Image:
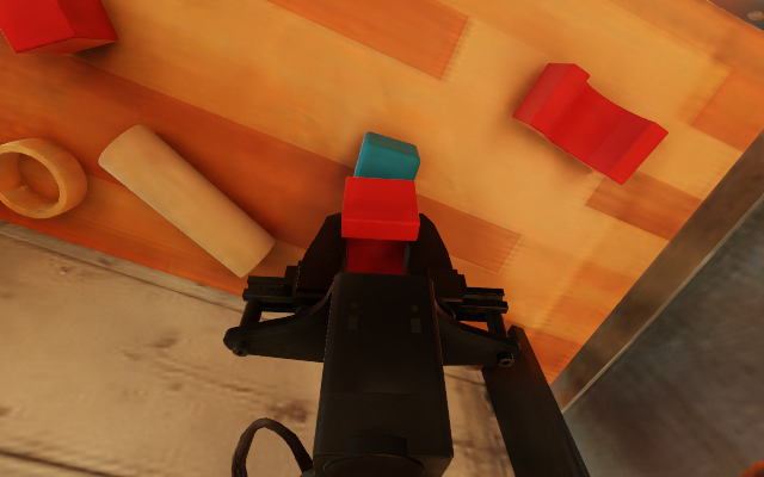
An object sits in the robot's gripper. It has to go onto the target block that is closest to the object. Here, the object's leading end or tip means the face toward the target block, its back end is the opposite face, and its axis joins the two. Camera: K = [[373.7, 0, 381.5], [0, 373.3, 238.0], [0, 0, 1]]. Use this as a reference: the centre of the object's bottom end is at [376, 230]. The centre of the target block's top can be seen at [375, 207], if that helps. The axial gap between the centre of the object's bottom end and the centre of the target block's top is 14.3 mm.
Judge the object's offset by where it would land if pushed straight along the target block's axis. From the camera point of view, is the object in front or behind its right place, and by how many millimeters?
Behind, 6.0 mm

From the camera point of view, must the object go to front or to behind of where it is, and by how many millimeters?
To front, 6.0 mm

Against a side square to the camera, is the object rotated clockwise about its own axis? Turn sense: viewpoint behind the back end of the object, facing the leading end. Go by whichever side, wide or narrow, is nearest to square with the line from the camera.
yes

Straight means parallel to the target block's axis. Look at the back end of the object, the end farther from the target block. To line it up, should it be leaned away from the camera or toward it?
Toward it

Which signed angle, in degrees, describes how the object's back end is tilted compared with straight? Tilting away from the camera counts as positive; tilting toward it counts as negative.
+17°

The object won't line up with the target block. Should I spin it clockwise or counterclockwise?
Spin it 12° clockwise.

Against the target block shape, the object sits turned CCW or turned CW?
CCW
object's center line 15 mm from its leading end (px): [375, 252]
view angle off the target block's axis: 21°
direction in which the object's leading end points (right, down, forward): [-0.01, -0.68, 0.73]
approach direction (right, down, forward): [-0.01, -0.44, 0.90]
